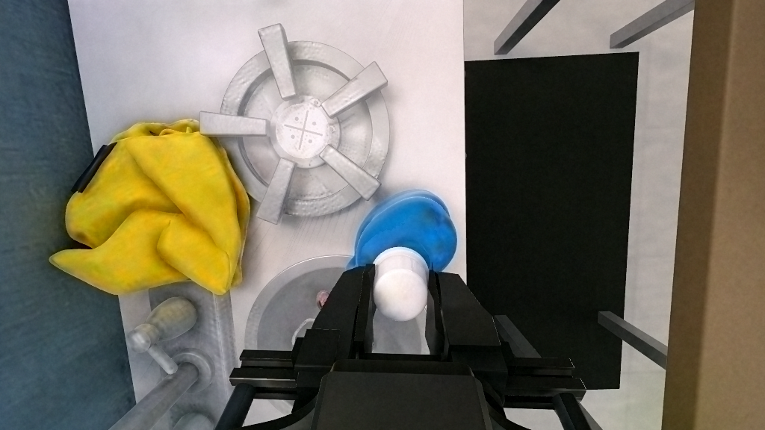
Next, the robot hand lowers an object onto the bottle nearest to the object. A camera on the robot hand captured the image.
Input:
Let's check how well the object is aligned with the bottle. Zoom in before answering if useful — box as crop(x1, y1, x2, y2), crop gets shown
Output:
crop(330, 230, 440, 340)
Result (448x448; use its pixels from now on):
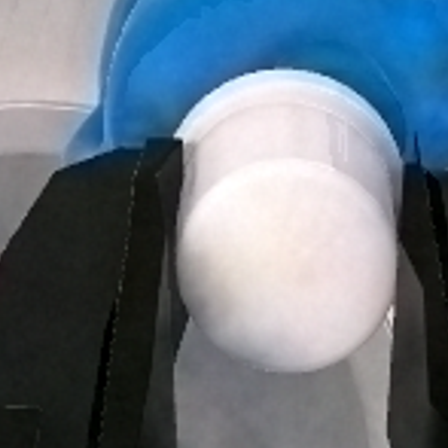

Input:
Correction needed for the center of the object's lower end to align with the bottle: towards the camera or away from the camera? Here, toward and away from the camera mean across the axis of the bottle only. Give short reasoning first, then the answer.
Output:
Leading end at [283, 184], bottle at [335, 135]
Gap along the axis ≈ 0.9 mm
Pushed straight on, it lands at [282, 181]
Its miss has a component of 35.5 px away from the camera
Scale that way ≈ 9.02 px/mm
Offset = 35.5 / 9.02 = 3.9 mm
=> Towards

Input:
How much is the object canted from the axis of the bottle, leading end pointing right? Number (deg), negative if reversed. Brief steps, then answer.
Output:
Leading end at [283, 184]
20 mm back along its center line: [286, 255]
If it were straight, that would be at [291, 255]
The difference has a component of 5.0 px left
At about 10.97 px/mm, that's 5.0 / 10.97 = 0.5 mm
Its tail end leans asin(0.5 / 20) = 1° that way, so its leading end points right
=> 1

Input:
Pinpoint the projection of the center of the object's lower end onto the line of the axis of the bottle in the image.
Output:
[335, 137]
